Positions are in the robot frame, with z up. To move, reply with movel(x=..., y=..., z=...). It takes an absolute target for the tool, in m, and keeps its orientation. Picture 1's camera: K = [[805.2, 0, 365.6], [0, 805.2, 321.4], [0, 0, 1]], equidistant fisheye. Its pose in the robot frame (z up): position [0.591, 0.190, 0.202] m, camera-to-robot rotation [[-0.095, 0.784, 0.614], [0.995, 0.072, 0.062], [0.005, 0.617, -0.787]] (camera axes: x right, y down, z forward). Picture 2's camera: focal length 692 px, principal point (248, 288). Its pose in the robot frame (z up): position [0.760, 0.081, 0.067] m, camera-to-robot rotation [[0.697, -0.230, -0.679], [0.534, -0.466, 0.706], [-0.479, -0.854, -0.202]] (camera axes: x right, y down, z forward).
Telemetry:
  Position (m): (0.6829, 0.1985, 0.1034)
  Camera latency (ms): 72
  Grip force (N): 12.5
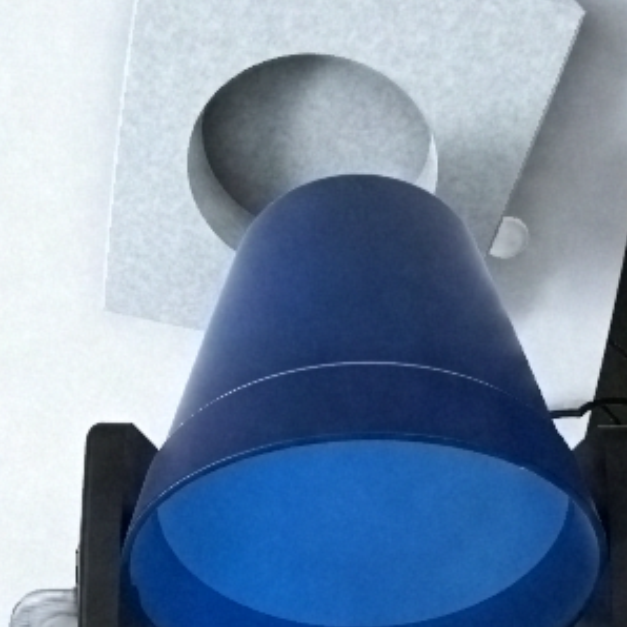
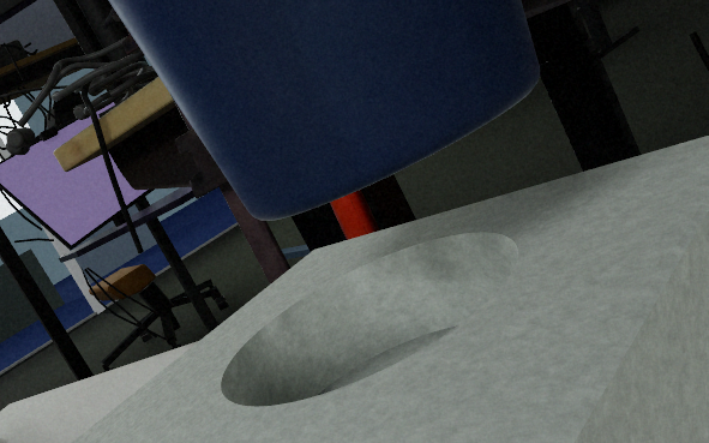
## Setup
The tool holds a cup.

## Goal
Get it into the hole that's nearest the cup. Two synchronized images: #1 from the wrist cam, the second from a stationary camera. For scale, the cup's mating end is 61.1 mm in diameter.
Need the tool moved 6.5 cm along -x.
movel(x=0.6179, y=0.1985, z=0.1034)
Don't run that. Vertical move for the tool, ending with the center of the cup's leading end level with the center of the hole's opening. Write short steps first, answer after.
Now at (0.6829, 0.1985, 0.1034)
Move by (0.0000, 0.0000, -0.0241)
x: 0.6829 + 0.0000 = 0.6829
y: 0.1985 + 0.0000 = 0.1985
z: 0.1034 - 0.0241 = 0.0793
Answer: movel(x=0.6829, y=0.1985, z=0.0793)
